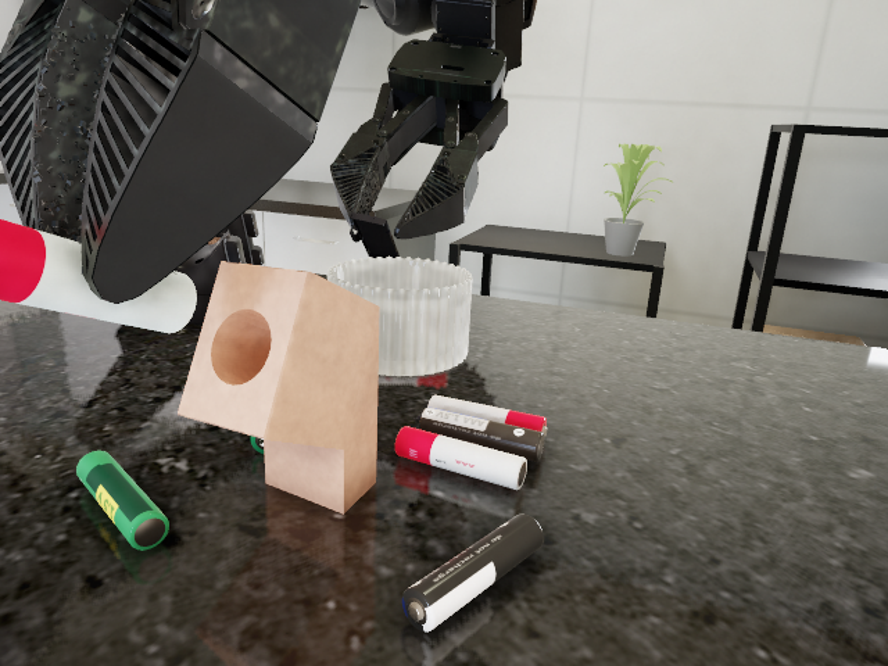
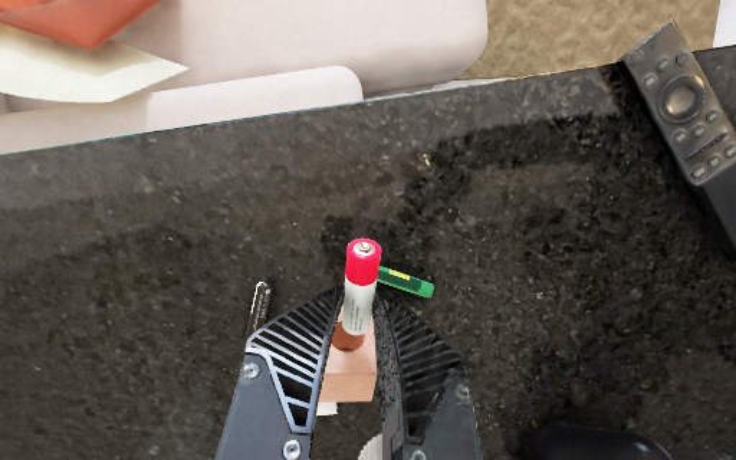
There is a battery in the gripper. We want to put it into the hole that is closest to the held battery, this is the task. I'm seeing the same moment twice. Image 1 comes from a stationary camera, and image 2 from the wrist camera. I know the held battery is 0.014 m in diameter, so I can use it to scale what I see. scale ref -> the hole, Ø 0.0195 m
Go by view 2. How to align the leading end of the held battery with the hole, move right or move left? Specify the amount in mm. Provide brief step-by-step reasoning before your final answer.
Leading end at (355, 323), hole at (347, 335)
Gap along the axis ≈ 19.4 mm
Pushed straight in, it lands at (354, 344)
Its miss has a component of 7.5 px right
Scale that way ≈ 1.84 px/mm
Offset = 7.5 / 1.84 = 4.1 mm
=> Left, 4.1 mm

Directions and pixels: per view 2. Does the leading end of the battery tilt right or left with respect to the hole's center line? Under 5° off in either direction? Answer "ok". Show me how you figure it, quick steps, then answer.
Leading end at (355, 323)
50 mm back along its center line: (364, 246)
If it were straight, that would be at (362, 252)
The difference has a component of 1.5 px right
At about 2.48 px/mm, that's 1.5 / 2.48 = 0.6 mm
Its tail end leans asin(0.6 / 50) = 1° that way, so its leading end points left
=> ok

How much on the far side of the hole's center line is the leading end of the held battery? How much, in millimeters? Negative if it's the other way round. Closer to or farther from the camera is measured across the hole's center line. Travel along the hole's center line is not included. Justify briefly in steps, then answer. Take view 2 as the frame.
View 2: leading end at (355, 323), hole at (347, 335)
View 1: leading end at (175, 303), hole at (240, 346)
Let g be the gap along the axis, d the offset away from view 2's camera, and s the offset to the right in view 2
s ≈ 4.1 mm
In view 2 it looks 5.7 mm out along the axis: 0.52 g + 0.85 d - 0.02 s = 5.7
In view 1 it looks 16.5 mm out along the axis: 0.7 g + 0.01 d + 0.71 s = 16.5
Solving: g = 19.5 mm, d = -5.1 mm
=> -5.1

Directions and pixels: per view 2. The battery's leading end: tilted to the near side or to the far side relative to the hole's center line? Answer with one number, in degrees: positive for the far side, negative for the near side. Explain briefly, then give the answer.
If it were straight, the battery would be seen about 33° from end-on
It's seen about 37° from end-on
Its tail end leans 37 - 33 = 4° to the far side, so its leading end points to the near side
=> -4
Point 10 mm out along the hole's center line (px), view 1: (210, 337)
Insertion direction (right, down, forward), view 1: [0.43, 0.23, 0.87]
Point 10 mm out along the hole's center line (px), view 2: (347, 325)
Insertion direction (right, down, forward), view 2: [-0.08, 0.76, 0.65]
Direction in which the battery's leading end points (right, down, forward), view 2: [-0.09, 0.80, 0.59]
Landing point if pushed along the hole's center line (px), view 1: (235, 323)

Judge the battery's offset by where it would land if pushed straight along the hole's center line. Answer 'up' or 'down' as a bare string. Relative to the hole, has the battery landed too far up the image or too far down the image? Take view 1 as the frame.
up

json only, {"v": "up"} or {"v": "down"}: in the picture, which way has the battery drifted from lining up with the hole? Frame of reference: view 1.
{"v": "up"}
